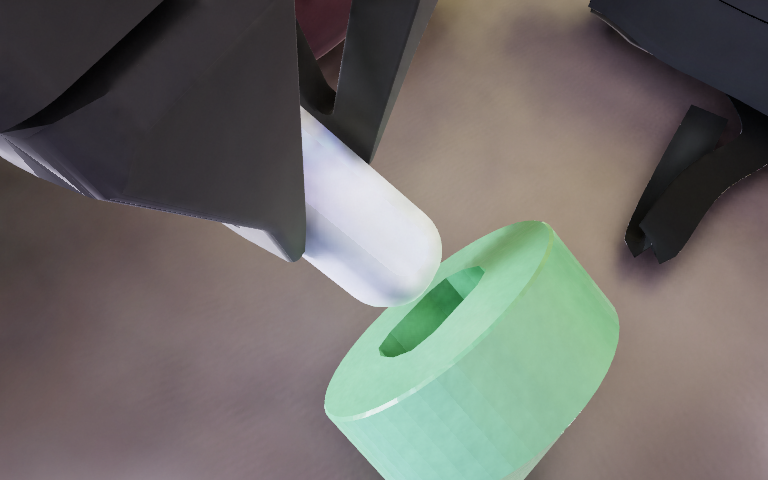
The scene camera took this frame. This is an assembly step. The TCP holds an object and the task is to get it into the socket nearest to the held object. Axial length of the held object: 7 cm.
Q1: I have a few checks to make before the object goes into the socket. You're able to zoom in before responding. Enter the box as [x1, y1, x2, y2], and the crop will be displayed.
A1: [240, 110, 540, 410]
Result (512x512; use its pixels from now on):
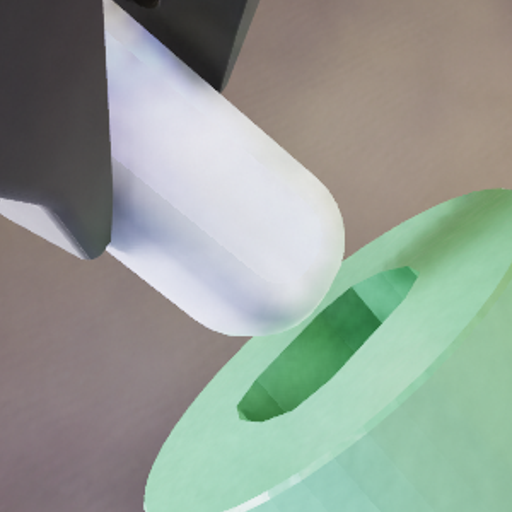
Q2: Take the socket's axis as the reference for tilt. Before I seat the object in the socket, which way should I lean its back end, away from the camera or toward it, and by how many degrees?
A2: Away from the camera, by 7 degrees.
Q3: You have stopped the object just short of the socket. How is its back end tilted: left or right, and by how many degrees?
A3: Left, 10°
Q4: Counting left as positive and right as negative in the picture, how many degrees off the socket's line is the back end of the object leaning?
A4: 10°
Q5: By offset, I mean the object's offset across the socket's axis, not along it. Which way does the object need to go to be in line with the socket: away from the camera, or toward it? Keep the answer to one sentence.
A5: It needs to go toward the camera.
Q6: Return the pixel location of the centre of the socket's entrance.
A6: (325, 341)
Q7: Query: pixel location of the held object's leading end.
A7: (314, 296)
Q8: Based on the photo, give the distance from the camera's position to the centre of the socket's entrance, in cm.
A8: 11.8 cm
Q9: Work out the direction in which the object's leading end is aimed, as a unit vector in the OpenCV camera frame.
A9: [0.75, 0.62, 0.24]
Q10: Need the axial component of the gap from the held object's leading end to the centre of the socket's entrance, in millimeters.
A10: 5 mm
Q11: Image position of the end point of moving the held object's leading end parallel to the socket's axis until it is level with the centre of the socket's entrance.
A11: (338, 324)
